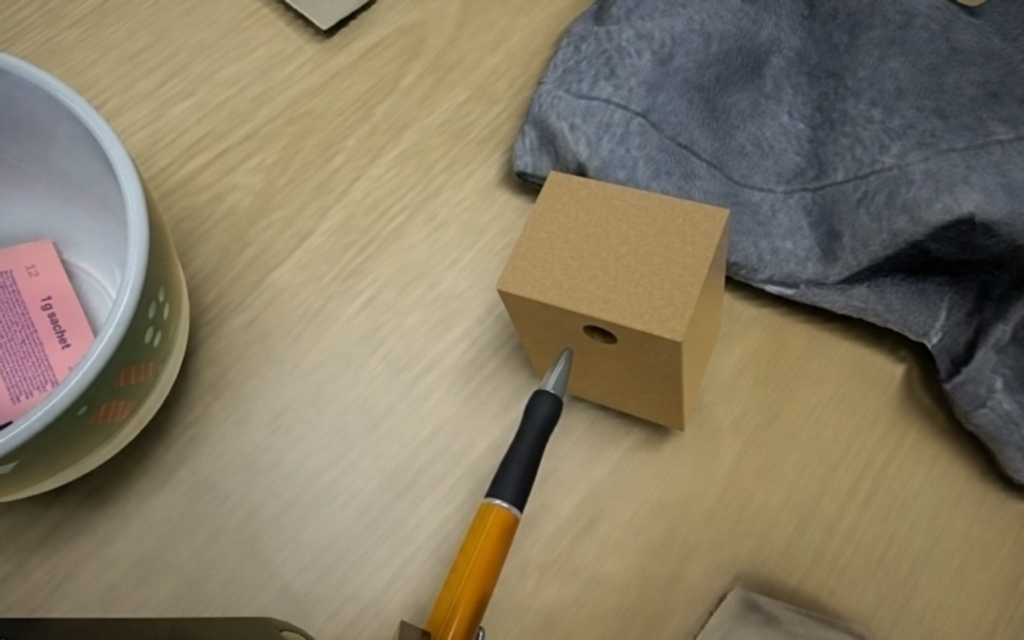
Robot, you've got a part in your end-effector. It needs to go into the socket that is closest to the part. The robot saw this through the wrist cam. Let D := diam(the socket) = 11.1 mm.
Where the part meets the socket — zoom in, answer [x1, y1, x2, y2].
[490, 290, 690, 490]
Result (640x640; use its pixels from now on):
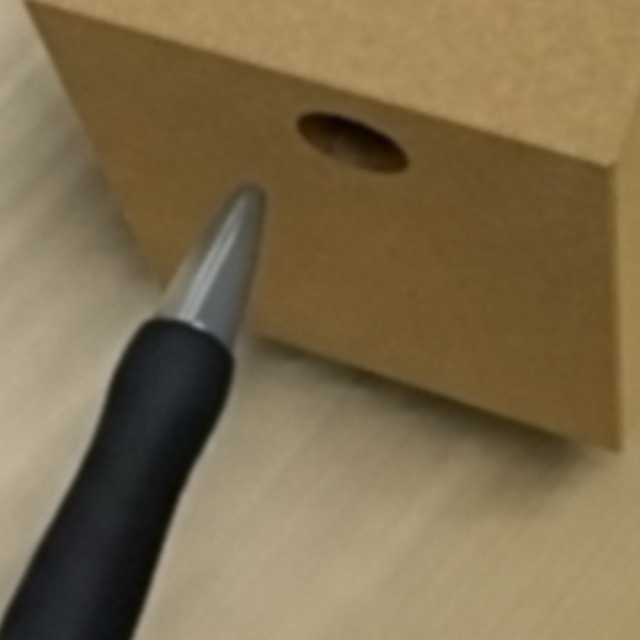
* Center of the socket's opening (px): (352, 143)
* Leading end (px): (253, 189)
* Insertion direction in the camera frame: [0.40, -0.85, 0.34]
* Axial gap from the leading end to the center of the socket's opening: 7.3 mm
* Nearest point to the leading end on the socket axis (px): (324, 212)
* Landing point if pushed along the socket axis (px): (282, 122)
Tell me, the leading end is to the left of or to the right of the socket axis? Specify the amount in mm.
6.7 mm left
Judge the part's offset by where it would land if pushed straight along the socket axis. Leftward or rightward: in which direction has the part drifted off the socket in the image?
Leftward
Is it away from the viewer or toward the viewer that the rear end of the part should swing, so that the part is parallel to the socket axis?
Away
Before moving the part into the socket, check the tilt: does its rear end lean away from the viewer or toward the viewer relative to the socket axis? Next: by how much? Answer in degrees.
11 degrees toward
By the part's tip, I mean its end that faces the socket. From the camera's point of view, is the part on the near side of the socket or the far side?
The far side.
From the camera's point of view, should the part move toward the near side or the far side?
Toward the near side.
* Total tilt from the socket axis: 11 degrees
